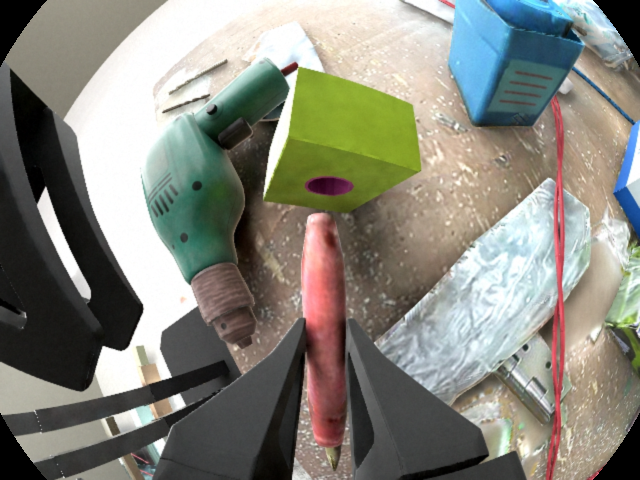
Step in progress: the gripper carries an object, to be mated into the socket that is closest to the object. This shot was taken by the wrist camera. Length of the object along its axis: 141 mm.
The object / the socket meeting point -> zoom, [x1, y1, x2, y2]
[190, 140, 440, 390]
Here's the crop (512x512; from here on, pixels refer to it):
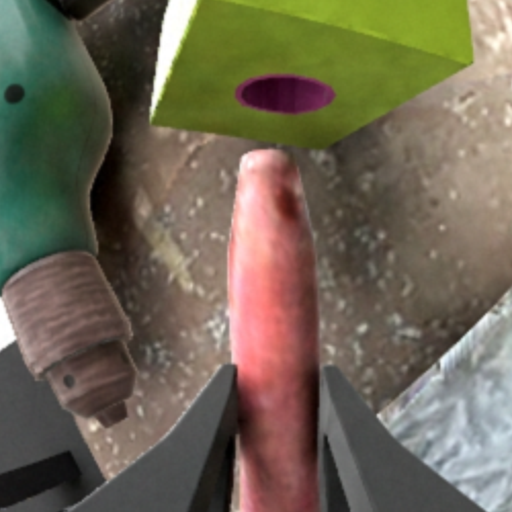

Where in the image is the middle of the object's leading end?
[267, 157]

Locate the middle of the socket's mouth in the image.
[284, 96]

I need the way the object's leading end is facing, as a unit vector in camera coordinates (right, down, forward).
[-0.03, -0.98, 0.18]

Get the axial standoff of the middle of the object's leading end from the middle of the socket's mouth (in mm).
15.5 mm

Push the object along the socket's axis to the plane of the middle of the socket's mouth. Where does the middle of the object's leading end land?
[271, 95]

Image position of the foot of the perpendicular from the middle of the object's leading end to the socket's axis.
[281, 158]

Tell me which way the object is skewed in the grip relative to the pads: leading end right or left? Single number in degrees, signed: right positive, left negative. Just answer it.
-3

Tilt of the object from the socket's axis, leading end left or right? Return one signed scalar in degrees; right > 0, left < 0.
-5

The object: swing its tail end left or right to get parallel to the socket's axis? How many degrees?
left, 5°

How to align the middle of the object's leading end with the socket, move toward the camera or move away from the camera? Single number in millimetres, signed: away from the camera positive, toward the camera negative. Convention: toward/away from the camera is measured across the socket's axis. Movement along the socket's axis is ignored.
-0.1
